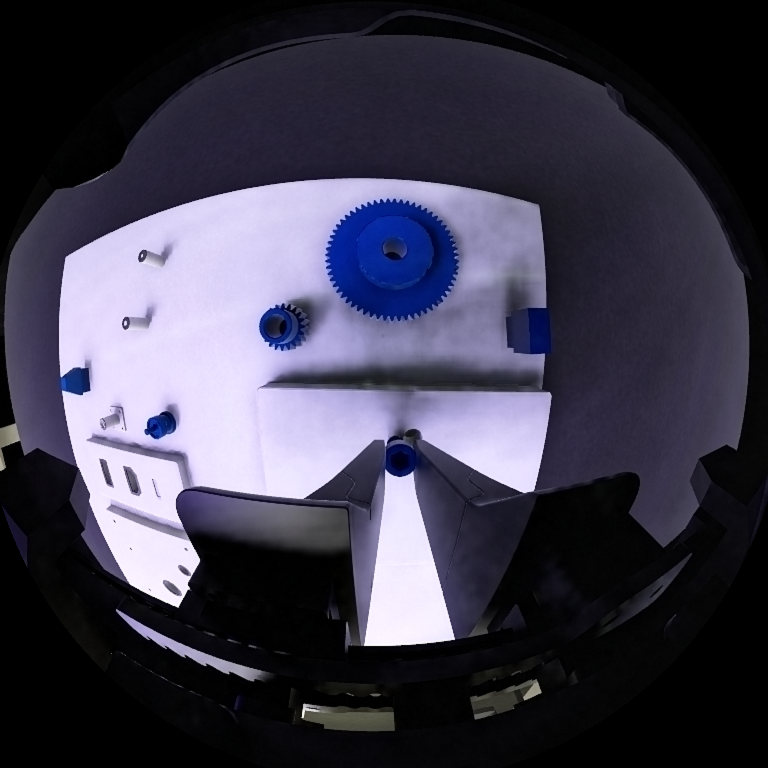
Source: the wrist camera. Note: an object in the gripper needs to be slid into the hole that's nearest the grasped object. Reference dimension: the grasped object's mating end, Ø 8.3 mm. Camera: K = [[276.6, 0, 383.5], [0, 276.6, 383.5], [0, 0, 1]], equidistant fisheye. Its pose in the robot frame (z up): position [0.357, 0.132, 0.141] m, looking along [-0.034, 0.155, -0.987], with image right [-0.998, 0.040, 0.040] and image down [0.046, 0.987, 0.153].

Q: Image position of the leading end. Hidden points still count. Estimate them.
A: (395, 444)

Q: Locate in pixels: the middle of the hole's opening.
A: (413, 438)

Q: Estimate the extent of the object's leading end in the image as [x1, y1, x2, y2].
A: [386, 435, 404, 452]

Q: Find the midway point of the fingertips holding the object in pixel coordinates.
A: (395, 452)

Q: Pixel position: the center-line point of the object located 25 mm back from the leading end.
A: (399, 458)

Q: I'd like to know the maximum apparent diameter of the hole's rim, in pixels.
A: 19 px

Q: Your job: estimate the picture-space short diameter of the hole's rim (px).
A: 17 px

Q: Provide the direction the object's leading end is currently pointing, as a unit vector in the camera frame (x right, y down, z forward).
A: [-0.01, 0.00, 1.00]

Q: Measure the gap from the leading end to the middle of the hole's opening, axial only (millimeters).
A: 1.7 mm

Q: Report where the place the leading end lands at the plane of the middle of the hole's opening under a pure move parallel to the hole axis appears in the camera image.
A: (395, 442)

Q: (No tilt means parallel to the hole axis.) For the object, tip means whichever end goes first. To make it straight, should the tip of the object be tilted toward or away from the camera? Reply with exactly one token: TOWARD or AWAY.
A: TOWARD

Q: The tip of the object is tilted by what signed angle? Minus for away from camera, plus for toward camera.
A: -9°

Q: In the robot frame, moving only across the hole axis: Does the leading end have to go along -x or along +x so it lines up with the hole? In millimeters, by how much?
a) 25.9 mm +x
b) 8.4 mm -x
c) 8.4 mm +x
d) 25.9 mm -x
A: b

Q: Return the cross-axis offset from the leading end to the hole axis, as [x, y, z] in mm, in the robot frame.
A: [-8.4, -1.9, 0.0]

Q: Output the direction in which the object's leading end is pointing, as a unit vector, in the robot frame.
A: [-0.02, 0.15, -0.99]

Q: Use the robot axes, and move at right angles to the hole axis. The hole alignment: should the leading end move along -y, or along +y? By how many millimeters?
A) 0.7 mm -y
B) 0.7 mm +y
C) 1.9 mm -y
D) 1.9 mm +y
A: C

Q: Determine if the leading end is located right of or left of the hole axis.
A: left
